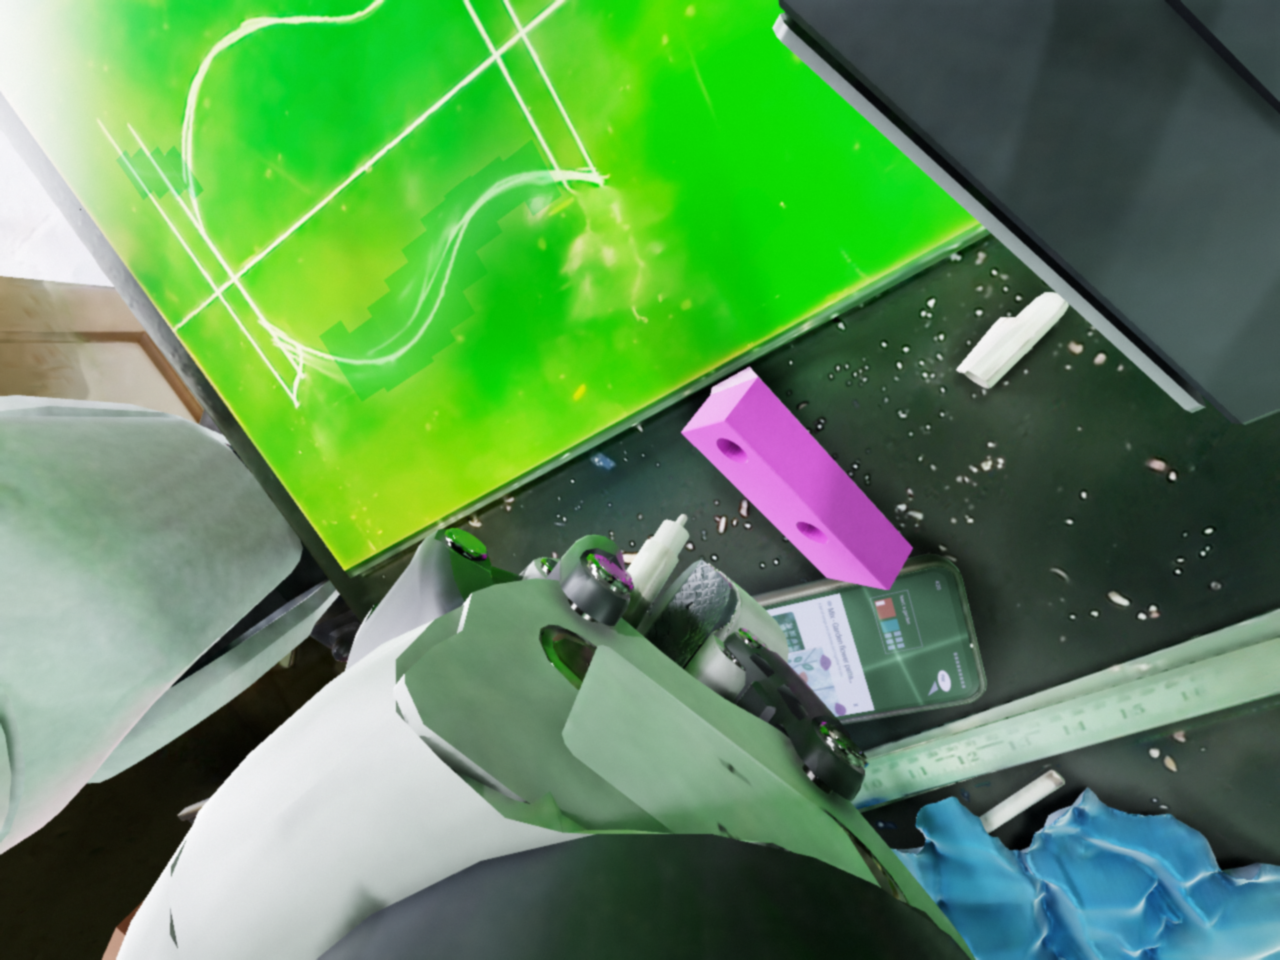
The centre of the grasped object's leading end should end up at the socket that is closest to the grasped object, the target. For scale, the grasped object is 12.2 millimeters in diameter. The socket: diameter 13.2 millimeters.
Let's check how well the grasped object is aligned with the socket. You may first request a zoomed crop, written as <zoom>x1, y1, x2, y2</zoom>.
<zoom>610, 370, 830, 590</zoom>
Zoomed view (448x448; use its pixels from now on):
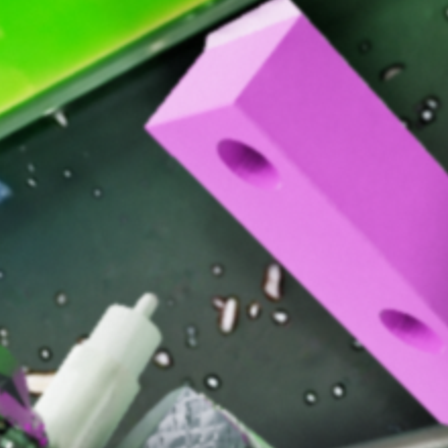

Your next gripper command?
Tilt the grasped object's back end 4° left and 8° to the far side, pivoting on its leading end. Shift the grasped object 2 mm to the far side. Then guide it straight in.
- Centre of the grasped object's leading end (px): [153, 295]
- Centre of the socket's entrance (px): [248, 165]
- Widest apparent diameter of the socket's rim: 76 px
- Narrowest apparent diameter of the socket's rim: 32 px
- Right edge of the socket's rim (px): [279, 187]
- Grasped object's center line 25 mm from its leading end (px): [73, 419]
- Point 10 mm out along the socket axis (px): [216, 207]
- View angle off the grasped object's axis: 66°
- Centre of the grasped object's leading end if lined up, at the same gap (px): [149, 297]
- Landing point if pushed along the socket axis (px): [253, 161]
